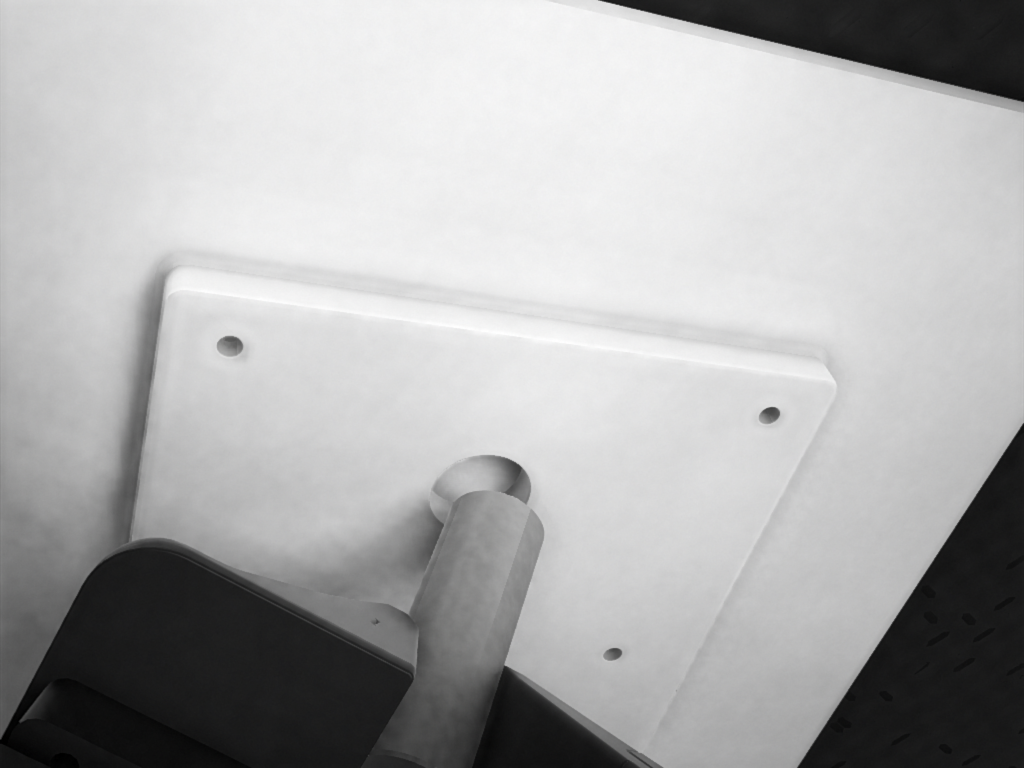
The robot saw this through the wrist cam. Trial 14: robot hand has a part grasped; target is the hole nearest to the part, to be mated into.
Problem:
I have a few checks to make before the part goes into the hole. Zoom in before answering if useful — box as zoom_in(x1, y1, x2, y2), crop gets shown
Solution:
zoom_in(320, 260, 820, 760)
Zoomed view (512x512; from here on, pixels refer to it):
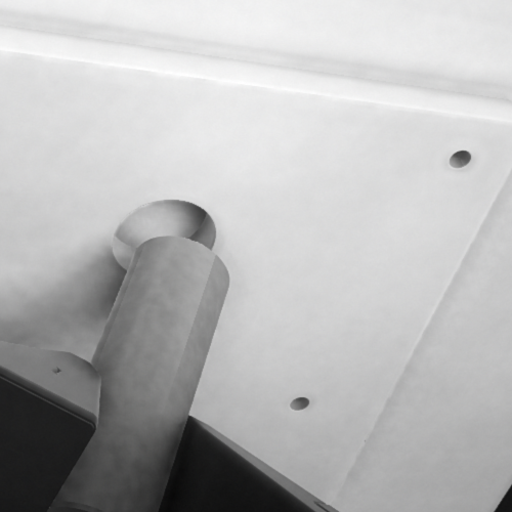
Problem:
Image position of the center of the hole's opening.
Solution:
(164, 240)
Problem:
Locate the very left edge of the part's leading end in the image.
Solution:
(134, 265)
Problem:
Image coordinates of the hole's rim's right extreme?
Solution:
(215, 228)
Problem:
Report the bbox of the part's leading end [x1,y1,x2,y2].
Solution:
[134, 233, 230, 303]
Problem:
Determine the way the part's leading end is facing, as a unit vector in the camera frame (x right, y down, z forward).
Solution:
[0.25, -0.64, 0.73]
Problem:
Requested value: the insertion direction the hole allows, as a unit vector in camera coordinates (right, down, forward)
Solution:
[-0.18, -0.59, 0.78]
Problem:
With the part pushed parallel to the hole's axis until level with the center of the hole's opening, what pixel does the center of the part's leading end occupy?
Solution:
(174, 238)
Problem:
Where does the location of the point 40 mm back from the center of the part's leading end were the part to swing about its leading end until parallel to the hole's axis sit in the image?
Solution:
(231, 473)
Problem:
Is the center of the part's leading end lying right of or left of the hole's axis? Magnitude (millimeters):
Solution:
right, 1.6 mm
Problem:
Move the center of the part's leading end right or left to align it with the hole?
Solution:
left
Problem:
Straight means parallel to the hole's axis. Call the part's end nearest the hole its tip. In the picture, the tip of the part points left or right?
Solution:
right
